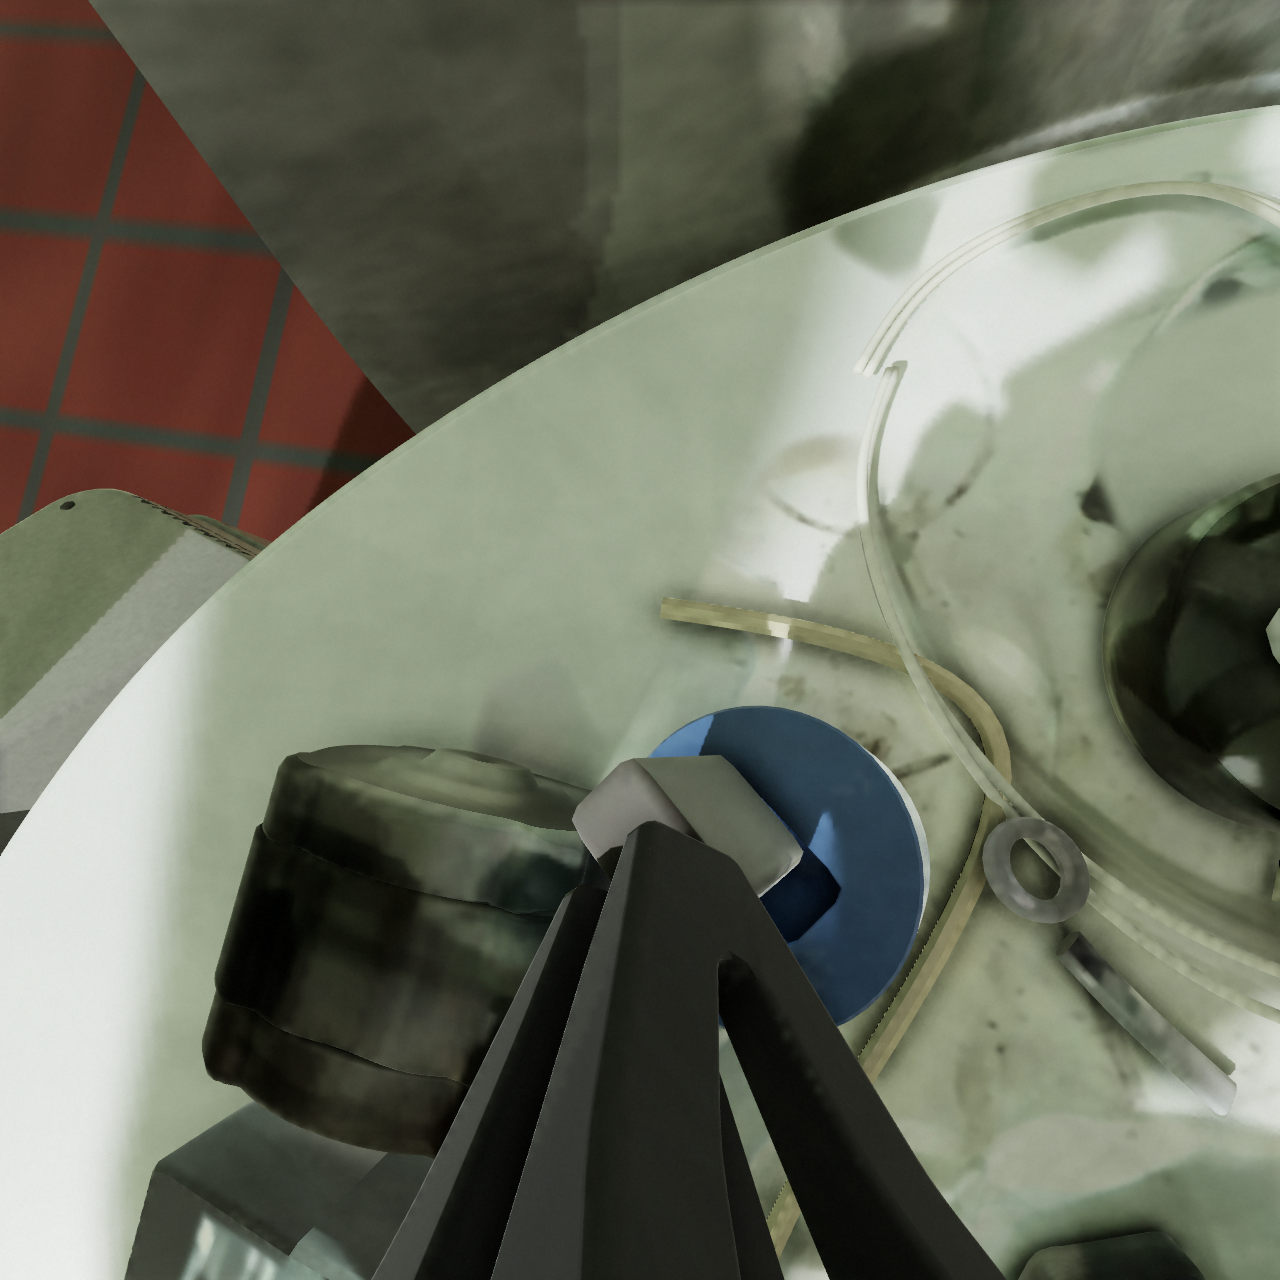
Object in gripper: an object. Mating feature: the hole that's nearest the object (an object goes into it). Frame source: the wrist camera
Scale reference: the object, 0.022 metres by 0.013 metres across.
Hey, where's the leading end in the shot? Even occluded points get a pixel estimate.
[737, 824]
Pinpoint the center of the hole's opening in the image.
[752, 862]
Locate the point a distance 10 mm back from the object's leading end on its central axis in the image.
[717, 831]
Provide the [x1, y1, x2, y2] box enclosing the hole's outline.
[667, 768, 848, 964]
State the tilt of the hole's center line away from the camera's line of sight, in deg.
15
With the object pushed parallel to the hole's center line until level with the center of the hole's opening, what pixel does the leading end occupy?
[740, 824]
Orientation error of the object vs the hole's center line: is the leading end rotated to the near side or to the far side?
Near side
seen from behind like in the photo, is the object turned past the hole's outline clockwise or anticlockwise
clockwise
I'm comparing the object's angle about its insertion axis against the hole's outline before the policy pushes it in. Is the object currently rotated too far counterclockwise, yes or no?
No.
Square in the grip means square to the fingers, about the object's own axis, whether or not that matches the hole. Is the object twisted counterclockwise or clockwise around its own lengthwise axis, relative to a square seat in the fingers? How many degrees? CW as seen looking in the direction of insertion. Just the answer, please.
10° counterclockwise
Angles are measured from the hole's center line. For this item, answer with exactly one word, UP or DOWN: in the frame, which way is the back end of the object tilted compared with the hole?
DOWN
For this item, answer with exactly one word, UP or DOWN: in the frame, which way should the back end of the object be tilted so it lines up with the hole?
UP
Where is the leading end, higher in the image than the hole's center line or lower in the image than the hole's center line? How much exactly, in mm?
6.4 mm higher
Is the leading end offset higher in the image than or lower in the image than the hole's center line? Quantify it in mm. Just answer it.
6.4 mm higher
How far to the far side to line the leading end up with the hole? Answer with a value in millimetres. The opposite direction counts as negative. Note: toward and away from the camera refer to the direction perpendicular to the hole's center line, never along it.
-0.9
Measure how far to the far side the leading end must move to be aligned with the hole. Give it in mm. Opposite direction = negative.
-0.9
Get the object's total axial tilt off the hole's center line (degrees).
5
